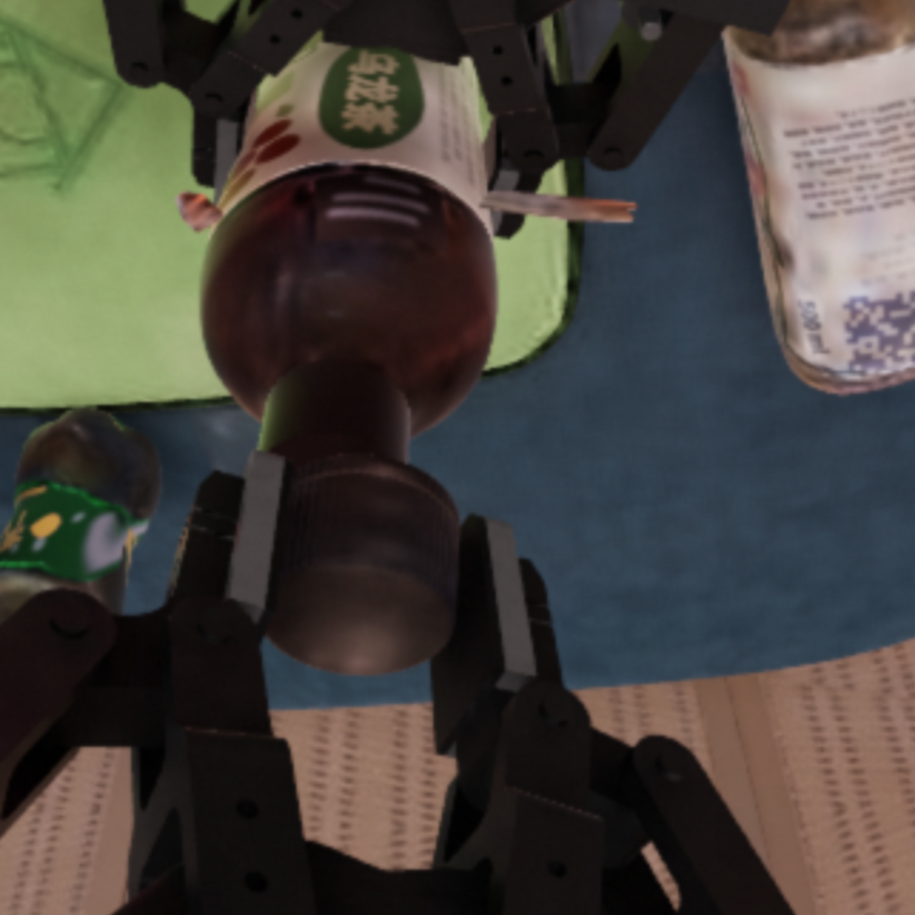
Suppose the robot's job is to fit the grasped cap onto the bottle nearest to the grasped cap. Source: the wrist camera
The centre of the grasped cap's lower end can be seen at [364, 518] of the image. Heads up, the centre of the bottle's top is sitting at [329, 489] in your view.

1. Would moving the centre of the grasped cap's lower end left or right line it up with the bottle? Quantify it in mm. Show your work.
Leading end at [364, 518], bottle at [329, 489]
Gap along the axis ≈ 8.2 mm
Pushed straight on, it lands at [367, 483]
Its miss has a component of 37.0 px right
Scale that way ≈ 5.63 px/mm
Offset = 37.0 / 5.63 = 6.6 mm
Answer: 6.6 mm left

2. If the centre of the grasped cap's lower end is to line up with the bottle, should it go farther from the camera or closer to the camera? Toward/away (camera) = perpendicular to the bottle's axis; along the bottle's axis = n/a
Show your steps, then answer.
Leading end at [364, 518], bottle at [329, 489]
Gap along the axis ≈ 8.2 mm
Pushed straight on, it lands at [367, 483]
Its miss has a component of 9.6 px closer to the camera
Scale that way ≈ 3.79 px/mm
Offset = 9.6 / 3.79 = 2.5 mm
Answer: farther
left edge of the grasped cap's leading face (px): [269, 508]
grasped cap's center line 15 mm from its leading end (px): [357, 587]
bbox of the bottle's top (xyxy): [252, 435, 407, 538]
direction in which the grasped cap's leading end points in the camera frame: [0.09, -0.60, 0.80]
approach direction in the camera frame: [0.08, -0.60, 0.80]
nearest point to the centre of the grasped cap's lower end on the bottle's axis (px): [325, 524]
